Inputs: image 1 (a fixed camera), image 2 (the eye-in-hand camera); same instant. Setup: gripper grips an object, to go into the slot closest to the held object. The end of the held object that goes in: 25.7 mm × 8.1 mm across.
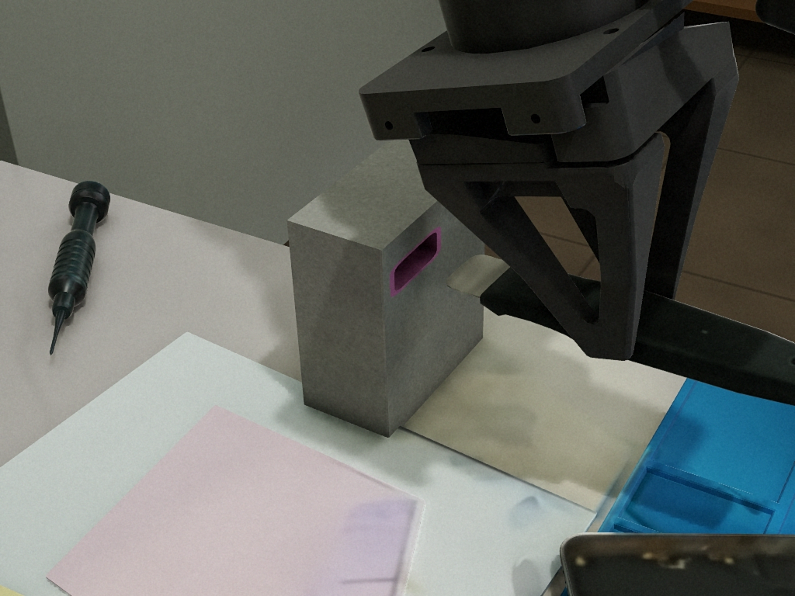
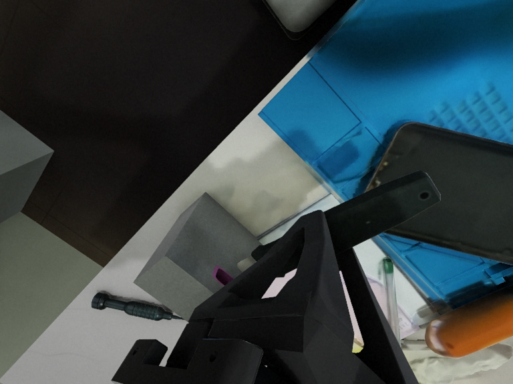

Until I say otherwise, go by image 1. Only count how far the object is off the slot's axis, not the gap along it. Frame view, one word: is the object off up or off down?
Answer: up
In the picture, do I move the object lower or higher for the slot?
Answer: Move it lower in the picture.
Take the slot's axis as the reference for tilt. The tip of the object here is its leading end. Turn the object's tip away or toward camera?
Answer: toward
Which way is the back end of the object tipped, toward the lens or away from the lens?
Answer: Toward the lens
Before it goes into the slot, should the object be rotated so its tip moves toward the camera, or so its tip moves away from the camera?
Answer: It should be rotated so its tip moves toward the camera.
